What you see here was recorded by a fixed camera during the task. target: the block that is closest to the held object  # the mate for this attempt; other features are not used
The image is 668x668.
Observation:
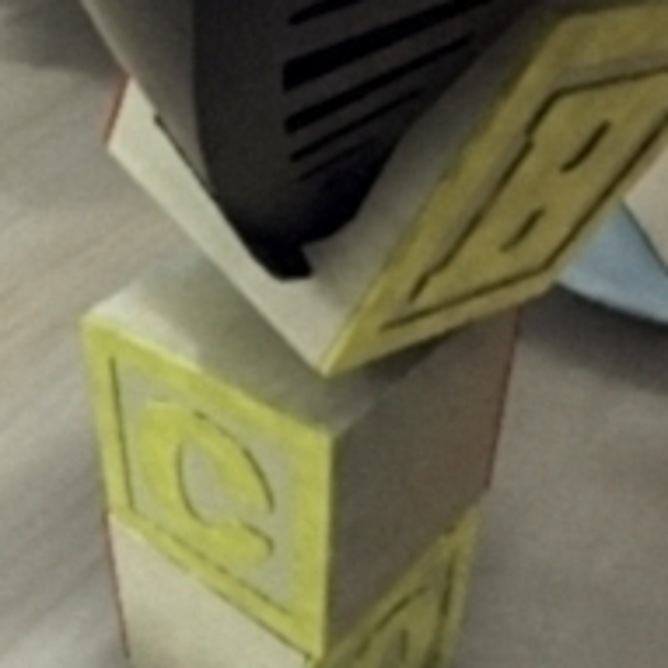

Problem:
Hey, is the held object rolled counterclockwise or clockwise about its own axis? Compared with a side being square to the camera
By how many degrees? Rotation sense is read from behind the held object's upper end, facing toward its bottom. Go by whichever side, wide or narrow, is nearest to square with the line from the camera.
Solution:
clockwise, 30°
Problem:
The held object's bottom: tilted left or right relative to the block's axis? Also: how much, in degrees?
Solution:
left, 23°
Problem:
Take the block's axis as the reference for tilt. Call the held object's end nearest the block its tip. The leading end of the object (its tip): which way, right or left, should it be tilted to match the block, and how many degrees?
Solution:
Right, 23°
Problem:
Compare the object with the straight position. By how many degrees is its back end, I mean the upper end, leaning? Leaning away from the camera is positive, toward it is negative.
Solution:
-6°
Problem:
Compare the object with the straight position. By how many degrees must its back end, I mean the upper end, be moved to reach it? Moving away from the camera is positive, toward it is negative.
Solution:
+6°
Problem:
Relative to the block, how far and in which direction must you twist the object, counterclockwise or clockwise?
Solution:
Twist it 9° counterclockwise.
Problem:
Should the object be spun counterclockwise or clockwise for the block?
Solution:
Counterclockwise
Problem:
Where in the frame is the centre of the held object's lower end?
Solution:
[321, 217]
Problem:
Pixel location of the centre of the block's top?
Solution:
[297, 292]
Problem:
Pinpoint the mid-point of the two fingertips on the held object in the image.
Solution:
[365, 93]
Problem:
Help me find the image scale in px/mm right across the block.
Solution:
10.9
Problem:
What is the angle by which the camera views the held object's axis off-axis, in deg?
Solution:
59°
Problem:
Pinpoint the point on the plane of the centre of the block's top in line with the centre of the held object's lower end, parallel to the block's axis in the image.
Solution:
[319, 293]
